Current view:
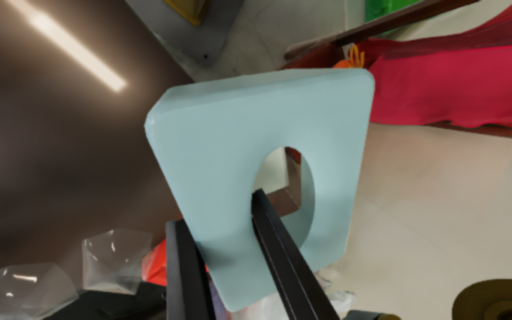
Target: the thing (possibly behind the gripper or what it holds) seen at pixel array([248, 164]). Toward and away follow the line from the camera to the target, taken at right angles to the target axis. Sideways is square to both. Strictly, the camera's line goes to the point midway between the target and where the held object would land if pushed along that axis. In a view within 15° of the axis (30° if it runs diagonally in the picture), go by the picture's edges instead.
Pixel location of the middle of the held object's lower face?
(252, 168)
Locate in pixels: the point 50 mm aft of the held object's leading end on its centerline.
(275, 199)
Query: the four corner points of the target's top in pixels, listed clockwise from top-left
(186, 132), (280, 105), (289, 185), (220, 213)
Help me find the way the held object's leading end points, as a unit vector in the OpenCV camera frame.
[-0.34, -0.39, 0.86]
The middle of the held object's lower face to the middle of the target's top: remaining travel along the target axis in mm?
19.0 mm
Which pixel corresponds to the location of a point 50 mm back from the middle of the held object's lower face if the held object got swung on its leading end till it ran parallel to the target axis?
(275, 199)
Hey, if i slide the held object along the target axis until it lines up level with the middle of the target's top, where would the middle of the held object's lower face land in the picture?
(246, 160)
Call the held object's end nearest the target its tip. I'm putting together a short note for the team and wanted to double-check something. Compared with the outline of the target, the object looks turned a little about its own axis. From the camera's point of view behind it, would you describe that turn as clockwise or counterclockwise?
Clockwise
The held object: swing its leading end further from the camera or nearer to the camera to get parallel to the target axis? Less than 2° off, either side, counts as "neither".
neither
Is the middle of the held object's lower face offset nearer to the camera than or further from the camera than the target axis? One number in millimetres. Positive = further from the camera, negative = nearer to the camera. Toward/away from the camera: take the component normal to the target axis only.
-4.6
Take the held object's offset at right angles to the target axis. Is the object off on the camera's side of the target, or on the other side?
the camera's side
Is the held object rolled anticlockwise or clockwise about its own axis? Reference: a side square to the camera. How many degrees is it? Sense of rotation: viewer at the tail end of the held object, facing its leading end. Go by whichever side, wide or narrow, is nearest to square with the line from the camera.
clockwise, 23°
